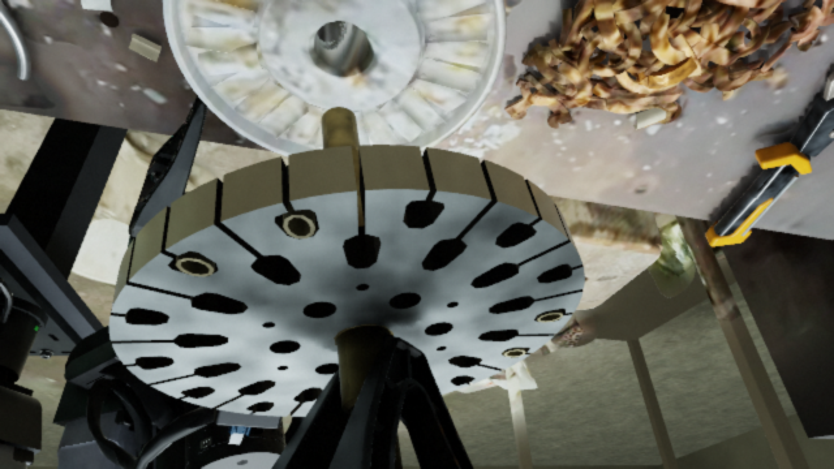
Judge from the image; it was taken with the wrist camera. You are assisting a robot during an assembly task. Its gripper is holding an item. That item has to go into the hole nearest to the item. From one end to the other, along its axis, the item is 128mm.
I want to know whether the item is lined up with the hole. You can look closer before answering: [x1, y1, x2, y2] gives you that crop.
[200, 0, 490, 290]
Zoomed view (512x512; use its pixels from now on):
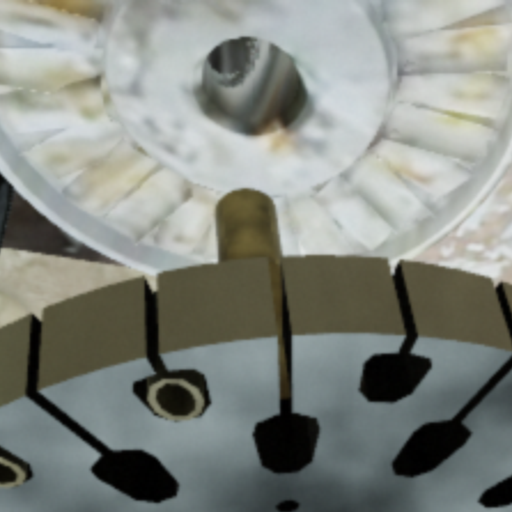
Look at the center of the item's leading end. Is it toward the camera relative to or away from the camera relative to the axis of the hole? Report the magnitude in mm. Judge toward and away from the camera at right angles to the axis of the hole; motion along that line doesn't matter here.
away, 7 mm
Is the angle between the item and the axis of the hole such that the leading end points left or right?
left
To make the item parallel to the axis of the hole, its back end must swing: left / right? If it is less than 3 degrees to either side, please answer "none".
left
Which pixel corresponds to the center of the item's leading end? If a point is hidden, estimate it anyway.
[245, 211]
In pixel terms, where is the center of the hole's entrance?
[249, 88]
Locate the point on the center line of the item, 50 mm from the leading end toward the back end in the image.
[266, 396]
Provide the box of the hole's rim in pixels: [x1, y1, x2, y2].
[193, 38, 305, 133]
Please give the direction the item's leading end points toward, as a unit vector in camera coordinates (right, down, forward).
[-0.16, -0.80, 0.58]
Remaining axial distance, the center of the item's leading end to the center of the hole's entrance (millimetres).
33 mm
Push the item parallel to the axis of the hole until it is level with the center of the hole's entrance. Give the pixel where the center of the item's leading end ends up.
[251, 114]
